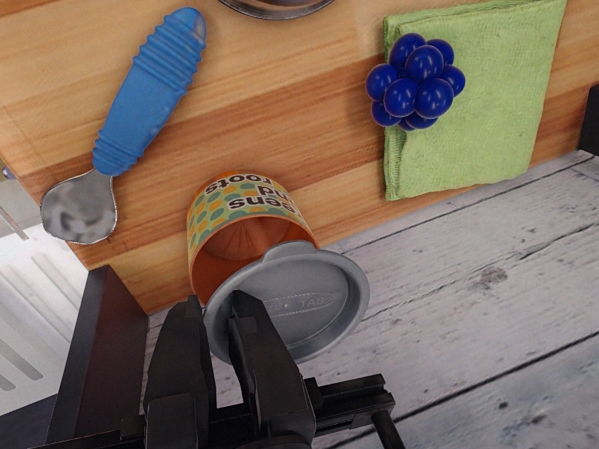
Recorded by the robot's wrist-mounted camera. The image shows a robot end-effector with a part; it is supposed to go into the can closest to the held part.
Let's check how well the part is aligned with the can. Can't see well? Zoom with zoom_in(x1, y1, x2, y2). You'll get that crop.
zoom_in(100, 80, 390, 370)
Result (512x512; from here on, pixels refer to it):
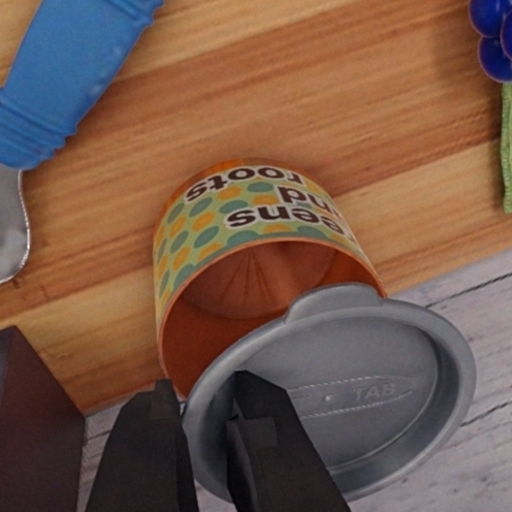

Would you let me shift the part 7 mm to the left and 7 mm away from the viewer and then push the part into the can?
No. Tilt the part's back end 5° toward the viewer, pivoting on its leading end. Then make that move, and guide it straight in.
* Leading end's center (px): (328, 397)
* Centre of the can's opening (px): (279, 339)
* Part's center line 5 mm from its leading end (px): (334, 414)
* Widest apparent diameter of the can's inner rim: 227 px
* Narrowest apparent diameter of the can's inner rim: 173 px
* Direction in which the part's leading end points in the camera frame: [-0.27, -0.58, 0.77]
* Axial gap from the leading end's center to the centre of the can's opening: 33 mm
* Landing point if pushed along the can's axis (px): (299, 311)
